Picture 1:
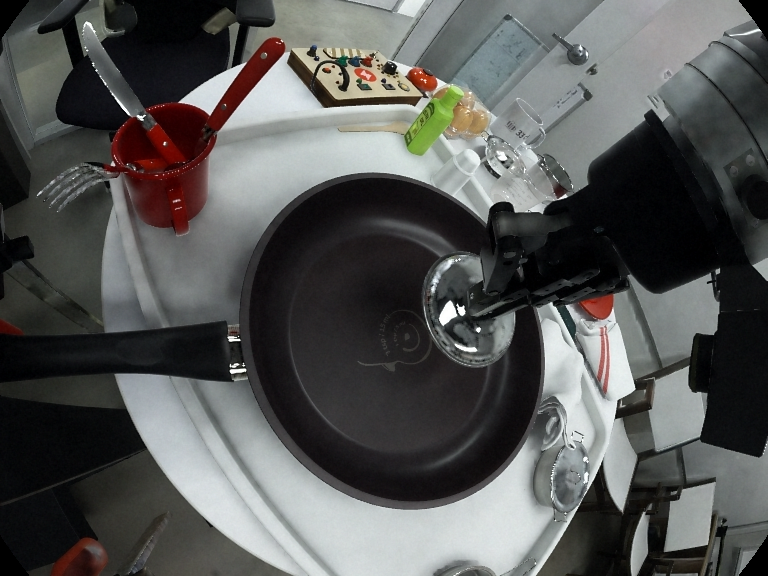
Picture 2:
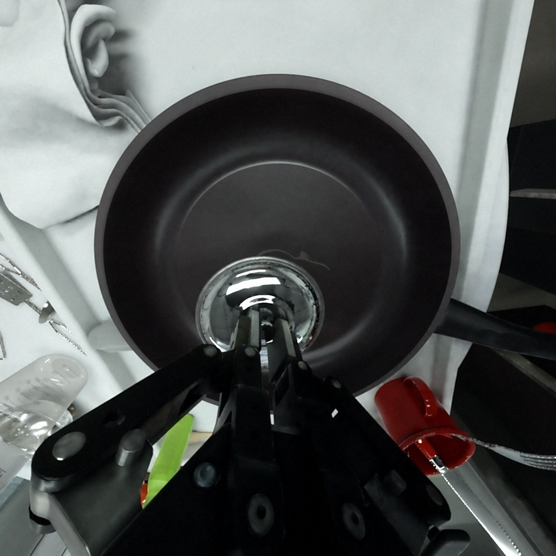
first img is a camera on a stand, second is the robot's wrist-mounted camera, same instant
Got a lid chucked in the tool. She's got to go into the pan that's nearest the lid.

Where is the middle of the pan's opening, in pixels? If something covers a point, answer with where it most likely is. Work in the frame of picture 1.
(433, 321)

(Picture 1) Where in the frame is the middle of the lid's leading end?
(472, 308)

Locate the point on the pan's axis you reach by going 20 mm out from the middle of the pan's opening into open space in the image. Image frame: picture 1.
(447, 314)

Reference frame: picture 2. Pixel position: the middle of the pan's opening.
(280, 298)

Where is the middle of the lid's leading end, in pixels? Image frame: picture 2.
(262, 317)

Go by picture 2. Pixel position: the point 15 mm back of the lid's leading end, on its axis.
(263, 328)

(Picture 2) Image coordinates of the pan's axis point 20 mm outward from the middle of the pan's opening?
(280, 310)

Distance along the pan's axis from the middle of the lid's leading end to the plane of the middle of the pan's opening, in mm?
35 mm

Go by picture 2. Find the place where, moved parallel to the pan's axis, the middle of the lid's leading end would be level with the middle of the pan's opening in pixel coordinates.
(264, 295)

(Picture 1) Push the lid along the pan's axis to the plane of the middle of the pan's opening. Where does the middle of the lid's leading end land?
(446, 320)

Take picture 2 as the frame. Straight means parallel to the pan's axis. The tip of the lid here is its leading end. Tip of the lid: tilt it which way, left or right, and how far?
6° to the right

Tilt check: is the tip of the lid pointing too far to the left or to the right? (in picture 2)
left

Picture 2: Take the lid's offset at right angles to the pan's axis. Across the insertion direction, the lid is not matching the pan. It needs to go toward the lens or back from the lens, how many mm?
Back from the lens, 3 mm.

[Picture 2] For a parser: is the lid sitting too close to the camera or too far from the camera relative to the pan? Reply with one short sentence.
It is too close to the camera.

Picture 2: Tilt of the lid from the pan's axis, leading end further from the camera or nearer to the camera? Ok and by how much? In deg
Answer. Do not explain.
Further, 4 degrees

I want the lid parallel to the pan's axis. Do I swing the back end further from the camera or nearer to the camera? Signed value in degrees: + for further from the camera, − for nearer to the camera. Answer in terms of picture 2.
4

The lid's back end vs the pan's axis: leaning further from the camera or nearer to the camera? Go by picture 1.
Nearer

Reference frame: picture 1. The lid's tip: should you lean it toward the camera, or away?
toward
